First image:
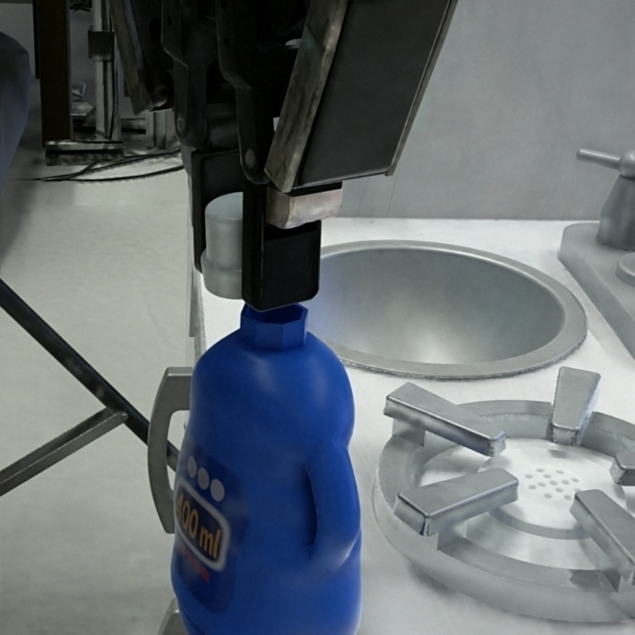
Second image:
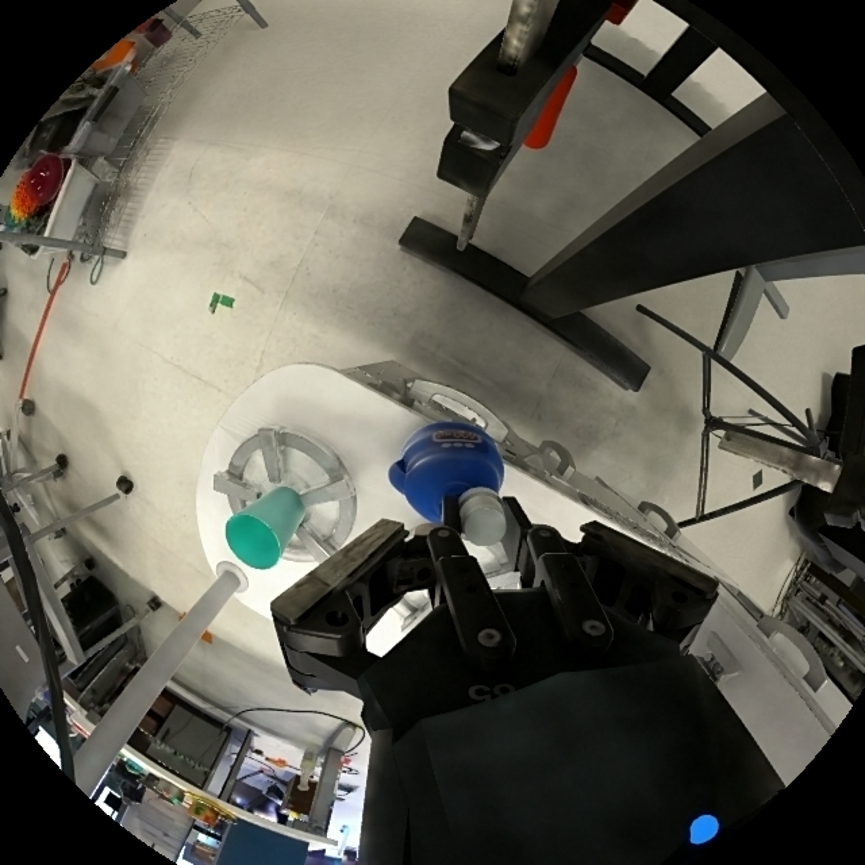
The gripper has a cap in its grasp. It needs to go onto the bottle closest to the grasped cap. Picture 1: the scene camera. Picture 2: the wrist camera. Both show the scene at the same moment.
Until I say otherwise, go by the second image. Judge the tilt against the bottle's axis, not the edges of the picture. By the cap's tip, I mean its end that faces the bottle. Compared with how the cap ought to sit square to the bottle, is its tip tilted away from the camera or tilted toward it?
Away from the camera

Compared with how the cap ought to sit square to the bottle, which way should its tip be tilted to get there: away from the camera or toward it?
Toward it

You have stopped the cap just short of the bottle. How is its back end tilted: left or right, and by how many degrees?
Right, 1.7°

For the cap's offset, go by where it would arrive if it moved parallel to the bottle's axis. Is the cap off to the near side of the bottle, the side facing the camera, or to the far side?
near

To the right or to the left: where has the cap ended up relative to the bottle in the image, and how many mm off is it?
To the right, 11 mm

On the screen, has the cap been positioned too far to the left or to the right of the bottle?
It has been positioned too far to the right.
